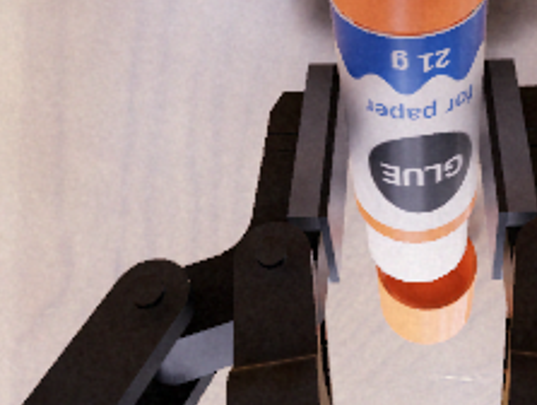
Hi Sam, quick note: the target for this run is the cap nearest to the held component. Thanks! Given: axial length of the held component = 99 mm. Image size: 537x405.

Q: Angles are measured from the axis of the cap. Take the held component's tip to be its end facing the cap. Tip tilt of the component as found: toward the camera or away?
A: As found, the tip is tilted 3° toward the camera.
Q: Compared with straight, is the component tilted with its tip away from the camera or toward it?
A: It's tilted with its tip toward the camera.
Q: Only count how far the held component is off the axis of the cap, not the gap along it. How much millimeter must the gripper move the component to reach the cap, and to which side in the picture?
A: 2.4 mm to the right
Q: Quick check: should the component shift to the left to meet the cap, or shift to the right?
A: It should shift to the right.
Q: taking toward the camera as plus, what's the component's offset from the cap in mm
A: +4.6 mm
